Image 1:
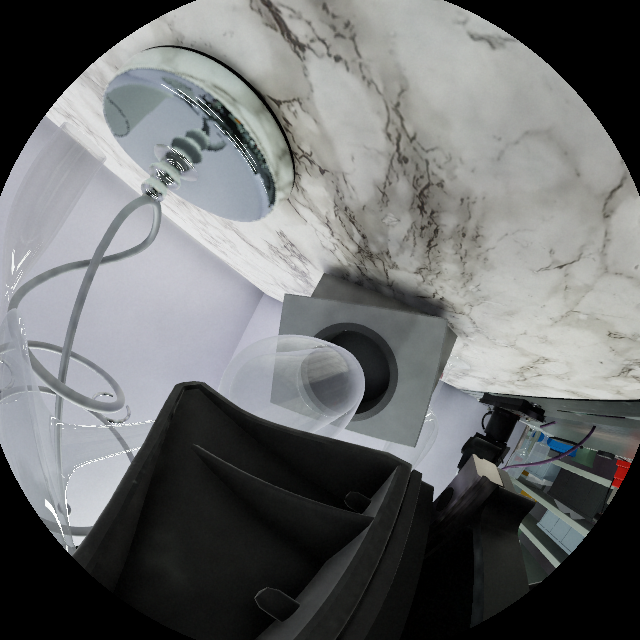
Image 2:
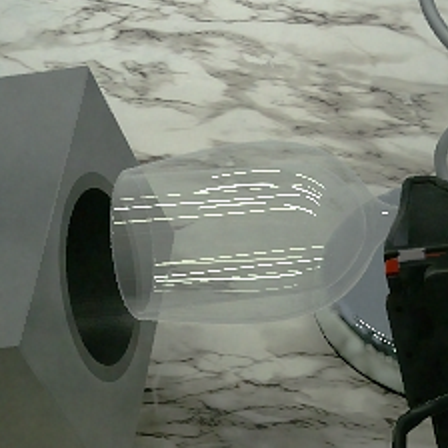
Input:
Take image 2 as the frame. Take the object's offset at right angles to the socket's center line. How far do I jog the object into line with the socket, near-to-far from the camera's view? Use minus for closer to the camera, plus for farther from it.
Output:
-1.4 mm
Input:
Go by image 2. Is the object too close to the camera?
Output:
No.
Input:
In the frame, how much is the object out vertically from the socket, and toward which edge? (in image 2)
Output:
11.3 mm, toward the top edge
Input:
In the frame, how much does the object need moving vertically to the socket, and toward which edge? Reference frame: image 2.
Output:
11.3 mm, toward the bottom edge
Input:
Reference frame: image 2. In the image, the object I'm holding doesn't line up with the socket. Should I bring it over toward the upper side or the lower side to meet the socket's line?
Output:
lower
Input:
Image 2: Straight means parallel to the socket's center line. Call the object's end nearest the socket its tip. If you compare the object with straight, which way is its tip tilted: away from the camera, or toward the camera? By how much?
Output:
Toward the camera, 5 degrees
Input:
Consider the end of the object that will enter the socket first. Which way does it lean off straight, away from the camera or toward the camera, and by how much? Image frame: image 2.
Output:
Toward the camera, 5°
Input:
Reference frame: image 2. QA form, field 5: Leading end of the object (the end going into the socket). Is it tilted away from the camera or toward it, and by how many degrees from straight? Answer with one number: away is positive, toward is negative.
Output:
-5°
